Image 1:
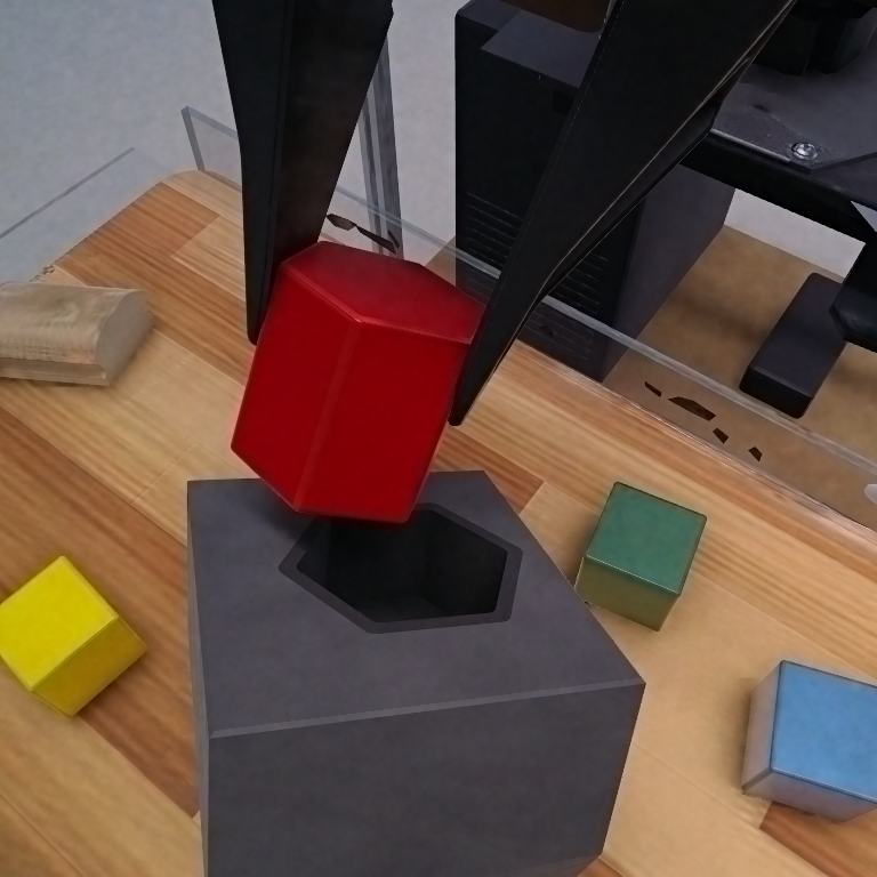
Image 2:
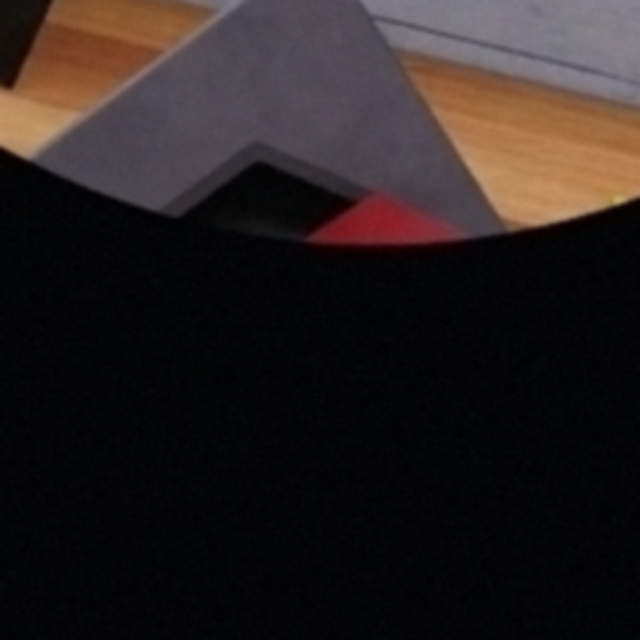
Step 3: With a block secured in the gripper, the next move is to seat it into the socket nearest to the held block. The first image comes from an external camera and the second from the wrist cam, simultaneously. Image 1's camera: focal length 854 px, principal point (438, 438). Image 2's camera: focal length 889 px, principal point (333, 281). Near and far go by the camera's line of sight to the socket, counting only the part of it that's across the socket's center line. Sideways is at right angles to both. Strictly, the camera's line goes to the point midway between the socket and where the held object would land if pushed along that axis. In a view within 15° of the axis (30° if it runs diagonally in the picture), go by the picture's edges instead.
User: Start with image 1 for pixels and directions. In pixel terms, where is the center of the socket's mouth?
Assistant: (407, 559)

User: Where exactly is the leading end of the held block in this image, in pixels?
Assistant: (333, 465)

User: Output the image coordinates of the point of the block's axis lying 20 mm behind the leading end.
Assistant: (361, 381)

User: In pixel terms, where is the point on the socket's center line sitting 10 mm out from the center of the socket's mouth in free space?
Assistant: (411, 517)

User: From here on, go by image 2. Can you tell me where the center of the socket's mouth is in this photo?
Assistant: (271, 282)

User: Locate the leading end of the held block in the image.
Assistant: (384, 313)

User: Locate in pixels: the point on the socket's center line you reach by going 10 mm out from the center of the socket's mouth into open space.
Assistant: (276, 299)

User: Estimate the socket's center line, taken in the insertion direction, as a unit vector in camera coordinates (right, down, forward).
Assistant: [-0.14, -0.30, 0.94]

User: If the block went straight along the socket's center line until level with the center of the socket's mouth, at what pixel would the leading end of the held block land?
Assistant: (367, 284)

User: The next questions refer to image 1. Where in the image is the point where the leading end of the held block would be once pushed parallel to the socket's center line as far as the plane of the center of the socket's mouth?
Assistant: (328, 535)

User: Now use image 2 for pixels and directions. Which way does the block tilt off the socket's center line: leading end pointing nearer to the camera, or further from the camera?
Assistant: Further

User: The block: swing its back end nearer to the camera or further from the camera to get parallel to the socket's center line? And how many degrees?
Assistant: 6° further

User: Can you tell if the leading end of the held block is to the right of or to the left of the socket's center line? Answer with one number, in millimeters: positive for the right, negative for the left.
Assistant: +16.4

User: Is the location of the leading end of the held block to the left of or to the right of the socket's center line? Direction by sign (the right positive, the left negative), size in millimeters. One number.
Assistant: +16.4

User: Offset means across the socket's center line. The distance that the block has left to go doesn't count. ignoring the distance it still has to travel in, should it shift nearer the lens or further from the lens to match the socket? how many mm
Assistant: nearer the lens, 7.9 mm

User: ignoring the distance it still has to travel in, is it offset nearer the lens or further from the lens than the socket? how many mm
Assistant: further from the lens, 7.9 mm
